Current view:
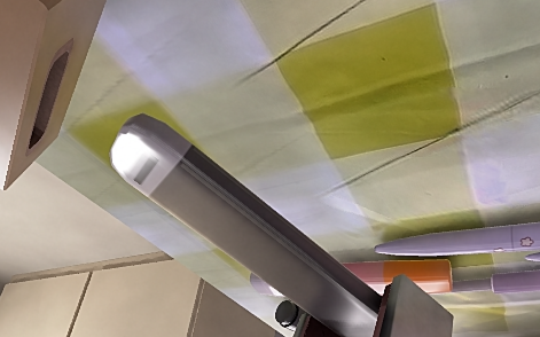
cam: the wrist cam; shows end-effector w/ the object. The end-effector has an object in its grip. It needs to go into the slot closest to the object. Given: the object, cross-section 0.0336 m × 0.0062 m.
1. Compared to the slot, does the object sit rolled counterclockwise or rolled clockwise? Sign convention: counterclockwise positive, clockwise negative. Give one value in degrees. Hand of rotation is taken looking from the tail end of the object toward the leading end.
12
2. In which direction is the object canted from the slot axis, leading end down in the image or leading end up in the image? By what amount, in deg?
1° up
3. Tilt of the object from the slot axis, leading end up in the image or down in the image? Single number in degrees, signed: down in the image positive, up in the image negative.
-1
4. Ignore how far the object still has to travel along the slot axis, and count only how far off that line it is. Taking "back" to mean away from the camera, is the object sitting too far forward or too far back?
too far back
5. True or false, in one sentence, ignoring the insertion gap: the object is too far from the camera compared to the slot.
True, it is too far from the camera.
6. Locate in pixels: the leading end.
[118, 136]
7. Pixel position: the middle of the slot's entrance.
[46, 105]
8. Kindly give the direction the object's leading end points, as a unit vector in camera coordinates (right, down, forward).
[-0.74, -0.57, -0.35]
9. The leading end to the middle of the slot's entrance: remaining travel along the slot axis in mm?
15 mm
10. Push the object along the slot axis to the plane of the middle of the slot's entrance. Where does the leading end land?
[60, 92]
